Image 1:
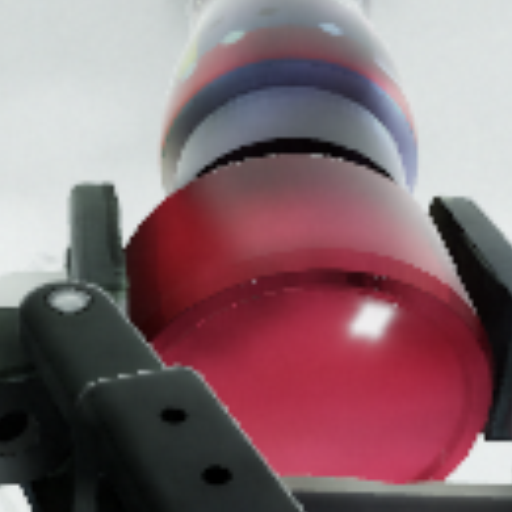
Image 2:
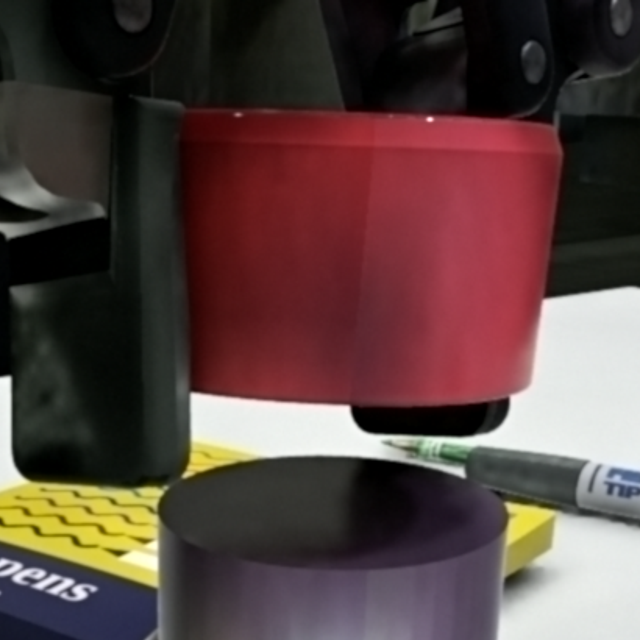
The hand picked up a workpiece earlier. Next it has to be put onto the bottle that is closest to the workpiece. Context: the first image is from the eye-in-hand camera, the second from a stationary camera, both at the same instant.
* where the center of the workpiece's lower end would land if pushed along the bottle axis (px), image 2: [299, 506]
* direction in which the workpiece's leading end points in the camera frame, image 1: [0.04, -0.50, 0.87]
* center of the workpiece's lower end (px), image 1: [276, 292]
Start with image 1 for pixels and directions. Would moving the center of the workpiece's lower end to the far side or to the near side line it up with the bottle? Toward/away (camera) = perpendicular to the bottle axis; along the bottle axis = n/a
far side
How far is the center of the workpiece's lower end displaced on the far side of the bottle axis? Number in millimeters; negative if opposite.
-3
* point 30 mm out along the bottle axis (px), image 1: [298, 362]
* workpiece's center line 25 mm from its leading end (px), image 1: [299, 404]
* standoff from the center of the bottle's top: 17 mm
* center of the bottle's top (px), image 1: [290, 243]
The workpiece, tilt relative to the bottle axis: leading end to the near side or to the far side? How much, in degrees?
far side, 1 degree
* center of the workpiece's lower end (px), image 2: [305, 368]
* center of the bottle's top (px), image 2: [330, 504]
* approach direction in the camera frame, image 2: [0.02, 0.93, 0.38]
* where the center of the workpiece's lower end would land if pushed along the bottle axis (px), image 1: [273, 231]
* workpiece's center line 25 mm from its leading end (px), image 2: [323, 141]
